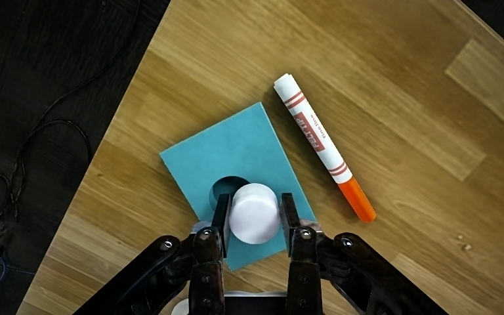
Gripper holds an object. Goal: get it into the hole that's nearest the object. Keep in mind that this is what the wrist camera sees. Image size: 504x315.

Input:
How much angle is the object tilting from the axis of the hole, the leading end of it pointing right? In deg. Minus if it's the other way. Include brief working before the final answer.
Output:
Leading end at (254, 204)
20 mm back along its center line: (254, 218)
If it were straight, that would be at (254, 218)
The difference has a component of 0.2 px left
At about 1.49 px/mm, that's 0.2 / 1.49 = 0.1 mm
Its rear end leans asin(0.1 / 20) = 0° that way
So: 0

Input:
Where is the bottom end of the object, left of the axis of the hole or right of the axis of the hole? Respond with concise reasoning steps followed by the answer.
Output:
Leading end at (254, 204), hole at (232, 198)
Gap along the axis ≈ 1.1 mm
Pushed straight in, it lands at (254, 203)
Its miss has a component of 22.4 px right
Scale that way ≈ 1.32 px/mm
Offset = 22.4 / 1.32 = 17.0 mm
So: Right

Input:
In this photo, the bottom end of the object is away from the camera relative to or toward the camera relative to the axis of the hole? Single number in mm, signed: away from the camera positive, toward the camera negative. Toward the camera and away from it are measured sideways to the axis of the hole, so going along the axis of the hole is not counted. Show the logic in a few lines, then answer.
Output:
Leading end at (254, 204), hole at (232, 198)
Gap along the axis ≈ 1.1 mm
Pushed straight in, it lands at (254, 203)
Its miss has a component of 2.8 px away from the camera
Scale that way ≈ 1.21 px/mm
Offset = 2.8 / 1.21 = 2.3 mm
So: 2.3
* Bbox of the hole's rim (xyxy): [208, 175, 257, 220]
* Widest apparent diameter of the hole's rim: 48 px
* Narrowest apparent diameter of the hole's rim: 44 px
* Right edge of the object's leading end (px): (277, 206)
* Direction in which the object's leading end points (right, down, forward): [0.02, -0.25, 0.97]
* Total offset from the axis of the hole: 17.1 mm
